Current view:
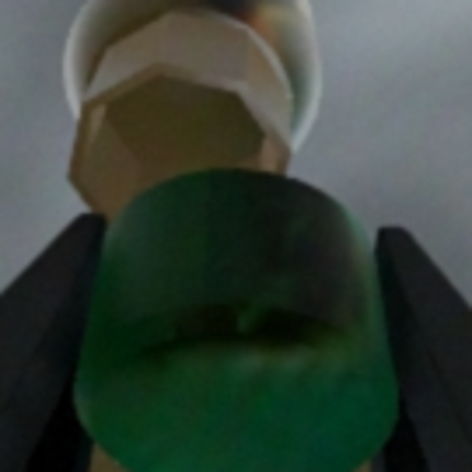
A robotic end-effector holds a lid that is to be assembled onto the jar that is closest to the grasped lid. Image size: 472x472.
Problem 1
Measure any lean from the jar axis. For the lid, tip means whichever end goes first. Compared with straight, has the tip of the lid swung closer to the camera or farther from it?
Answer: closer
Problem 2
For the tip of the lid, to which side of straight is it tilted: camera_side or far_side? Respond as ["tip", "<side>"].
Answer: ["tip", "camera_side"]
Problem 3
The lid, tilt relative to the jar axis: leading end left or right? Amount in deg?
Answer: 0.8° left
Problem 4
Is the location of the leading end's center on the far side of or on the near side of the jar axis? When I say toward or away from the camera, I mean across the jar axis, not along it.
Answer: Far side
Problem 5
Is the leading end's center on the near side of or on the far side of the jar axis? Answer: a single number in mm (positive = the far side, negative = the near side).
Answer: 9.8
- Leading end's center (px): [238, 275]
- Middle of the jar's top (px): [177, 168]
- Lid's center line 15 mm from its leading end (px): [234, 370]
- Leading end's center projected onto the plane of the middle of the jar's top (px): [239, 245]
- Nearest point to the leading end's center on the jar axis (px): [172, 195]
